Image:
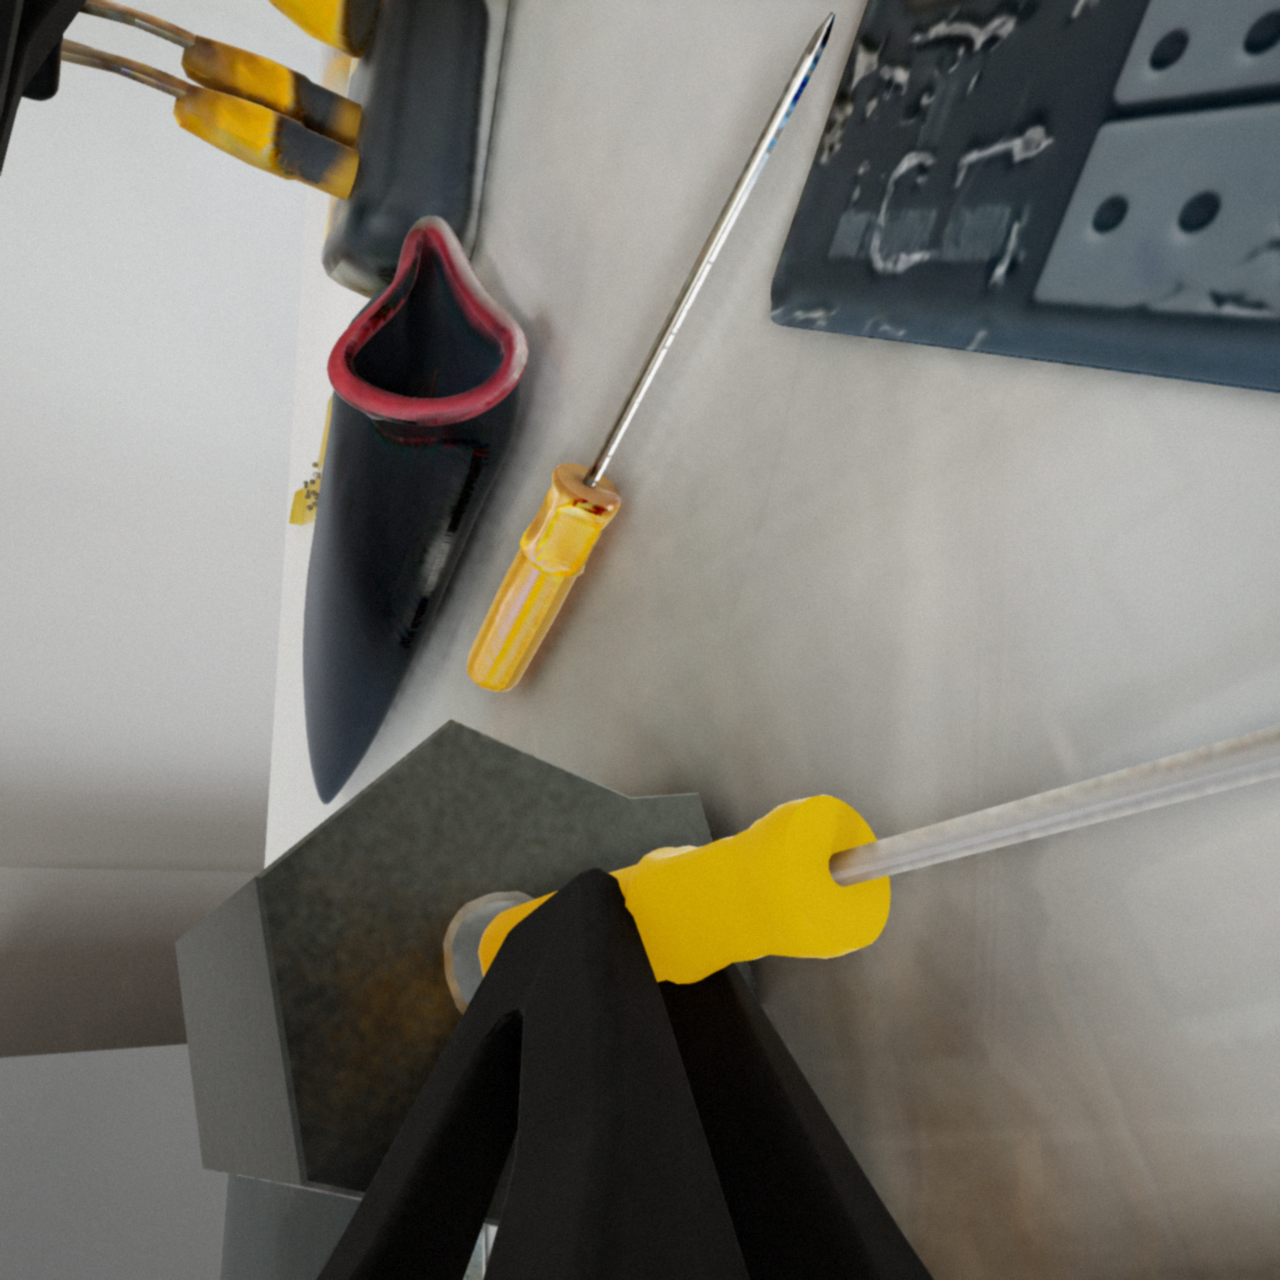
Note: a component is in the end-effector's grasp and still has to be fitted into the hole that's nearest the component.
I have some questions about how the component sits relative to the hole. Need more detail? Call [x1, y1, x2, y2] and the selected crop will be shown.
[370, 800, 750, 1180]
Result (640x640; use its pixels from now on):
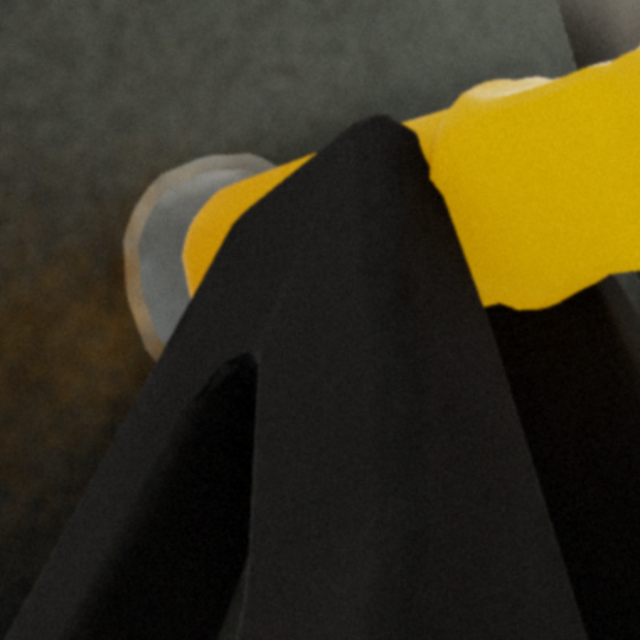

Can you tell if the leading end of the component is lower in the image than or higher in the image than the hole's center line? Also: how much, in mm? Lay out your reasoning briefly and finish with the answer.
Leading end at (241, 267), hole at (229, 267)
Gap along the axis ≈ 1.8 mm
Pushed straight in, it lands at (229, 270)
Its miss has a component of 3.2 px toward the bottom of the picture
Scale that way ≈ 14.67 px/mm
Offset = 3.2 / 14.67 = 0.2 mm
Answer: 0.2 mm lower

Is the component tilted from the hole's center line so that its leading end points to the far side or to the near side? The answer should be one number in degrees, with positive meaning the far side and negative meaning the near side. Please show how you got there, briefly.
If it were straight, the component would be seen about 27° from end-on
It's seen about 31° from end-on
Its tail end leans 31 - 27 = 4° to the far side, so its leading end points to the near side
Answer: -4
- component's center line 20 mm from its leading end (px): (407, 221)
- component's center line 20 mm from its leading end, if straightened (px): (388, 223)
